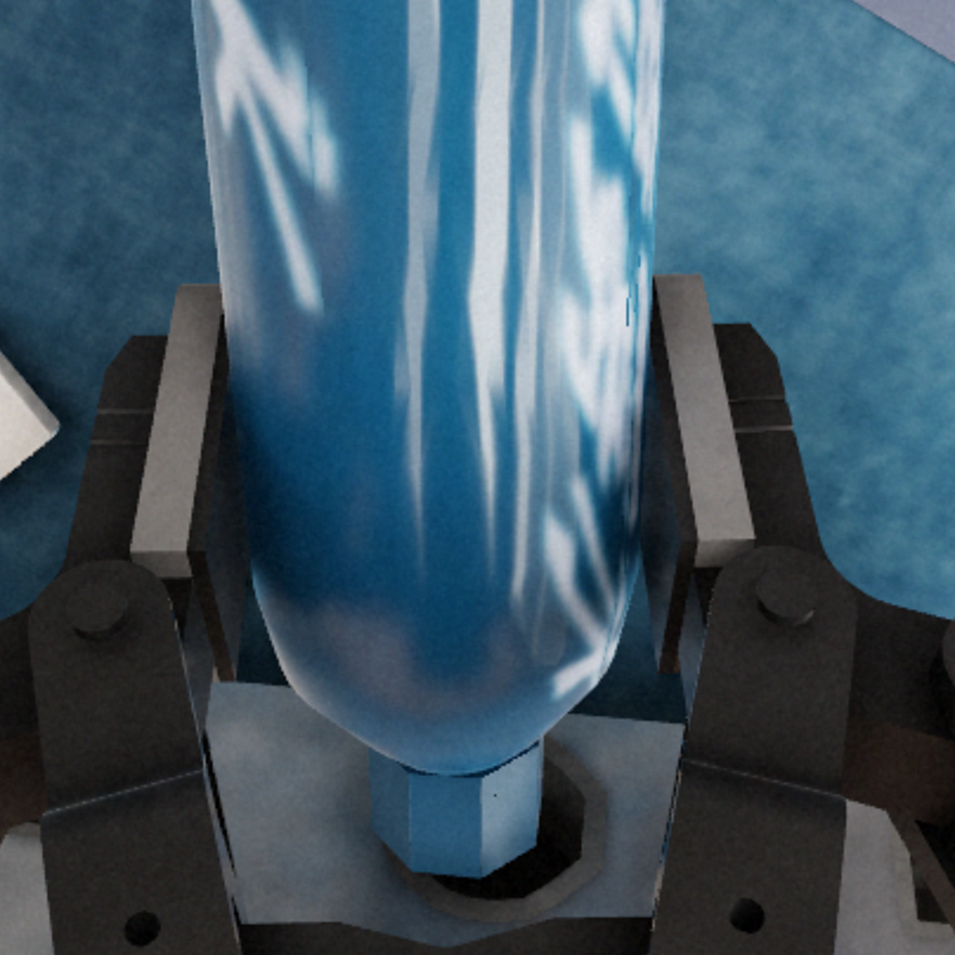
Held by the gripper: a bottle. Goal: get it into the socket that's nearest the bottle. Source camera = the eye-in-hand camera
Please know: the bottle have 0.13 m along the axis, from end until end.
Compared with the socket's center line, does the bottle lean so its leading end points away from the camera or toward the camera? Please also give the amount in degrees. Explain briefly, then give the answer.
If it were straight, the bottle would be seen about 36° from end-on
It's seen about 45° from end-on
Its back end leans 45 - 36 = 9° away from the camera, so its leading end points toward the camera
So: 9 deg toward

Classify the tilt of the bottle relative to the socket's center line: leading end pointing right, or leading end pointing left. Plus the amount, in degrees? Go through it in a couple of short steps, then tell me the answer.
Leading end at (458, 813)
50 mm back along its center line: (448, 472)
If it were straight, that would be at (448, 518)
The difference has a component of 0.0 px right
At about 9.54 px/mm, that's 0.0 / 9.54 = 0.0 mm
Its back end leans asin(0.0 / 50) = 0° that way
So: 0 deg

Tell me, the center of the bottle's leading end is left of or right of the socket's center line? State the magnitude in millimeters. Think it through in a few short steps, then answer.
Leading end at (458, 813), socket at (495, 818)
Gap along the axis ≈ 1.8 mm
Pushed straight in, it lands at (458, 821)
Its miss has a component of 37.5 px left
Scale that way ≈ 8.0 px/mm
Offset = 37.5 / 8.0 = 4.7 mm
So: 4.7 mm left

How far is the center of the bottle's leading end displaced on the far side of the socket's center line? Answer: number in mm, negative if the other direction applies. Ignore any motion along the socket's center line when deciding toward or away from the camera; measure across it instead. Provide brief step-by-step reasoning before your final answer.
Leading end at (458, 813), socket at (495, 818)
Gap along the axis ≈ 1.8 mm
Pushed straight in, it lands at (458, 821)
Its miss has a component of 3.2 px toward the camera
Scale that way ≈ 6.78 px/mm
Offset = 3.2 / 6.78 = 0.5 mm
So: -0.5
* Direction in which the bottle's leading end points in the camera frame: [0.02, 0.87, 0.49]
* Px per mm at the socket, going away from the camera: 6.8
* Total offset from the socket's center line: 4.7 mm
